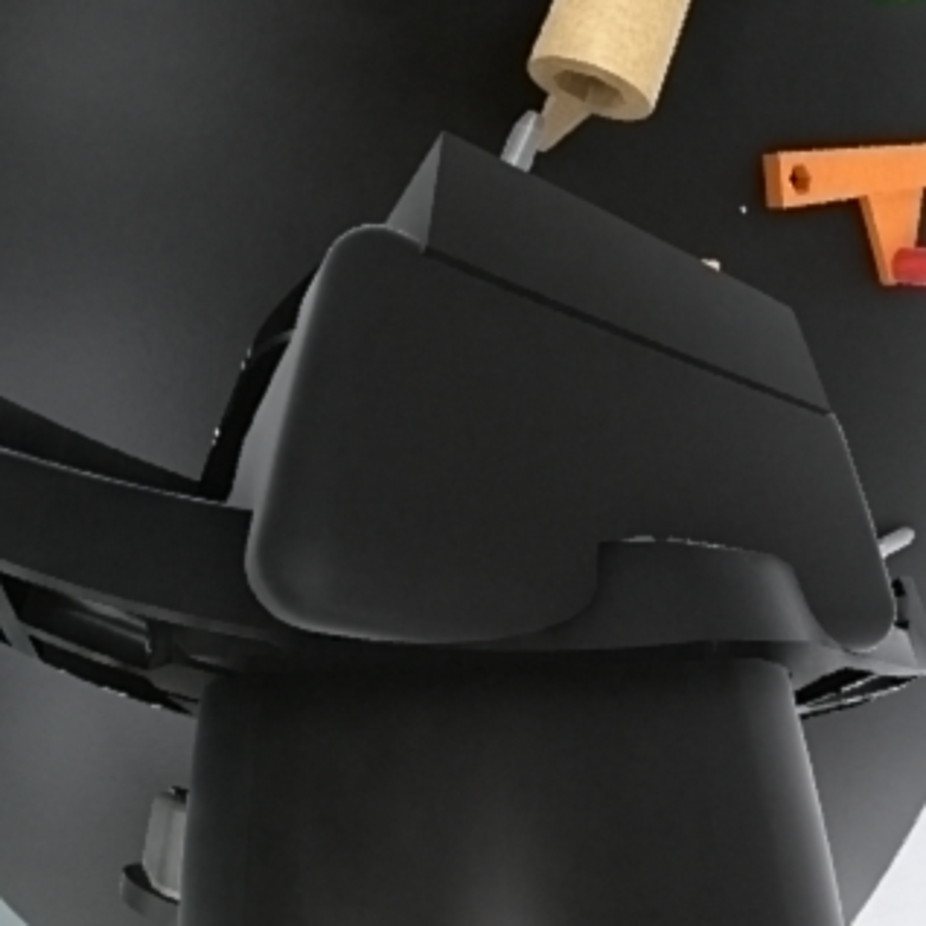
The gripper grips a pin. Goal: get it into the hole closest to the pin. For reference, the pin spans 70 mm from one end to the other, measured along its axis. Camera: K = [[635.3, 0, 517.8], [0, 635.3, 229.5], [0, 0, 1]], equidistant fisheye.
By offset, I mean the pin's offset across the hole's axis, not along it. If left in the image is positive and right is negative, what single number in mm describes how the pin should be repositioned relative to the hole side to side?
-8 mm
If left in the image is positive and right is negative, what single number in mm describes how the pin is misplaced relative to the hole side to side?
+8 mm
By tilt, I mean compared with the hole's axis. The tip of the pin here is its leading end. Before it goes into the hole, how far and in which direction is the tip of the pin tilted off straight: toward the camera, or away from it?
4.5° toward the camera
